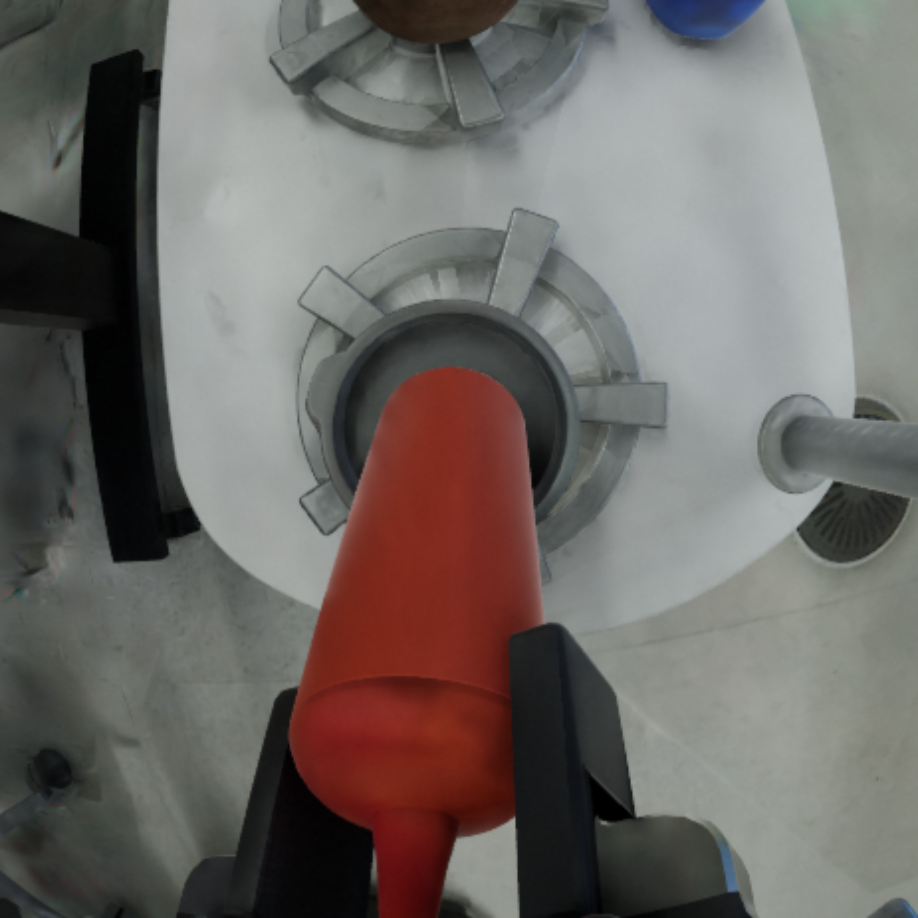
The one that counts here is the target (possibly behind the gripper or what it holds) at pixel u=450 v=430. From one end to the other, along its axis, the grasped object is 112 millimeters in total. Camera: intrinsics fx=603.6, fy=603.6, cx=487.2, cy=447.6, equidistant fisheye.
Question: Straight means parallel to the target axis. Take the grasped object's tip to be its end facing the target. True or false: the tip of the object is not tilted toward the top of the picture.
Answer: False
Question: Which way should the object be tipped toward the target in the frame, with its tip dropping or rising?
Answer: dropping
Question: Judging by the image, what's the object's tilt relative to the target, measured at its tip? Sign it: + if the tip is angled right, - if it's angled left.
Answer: 3.3°
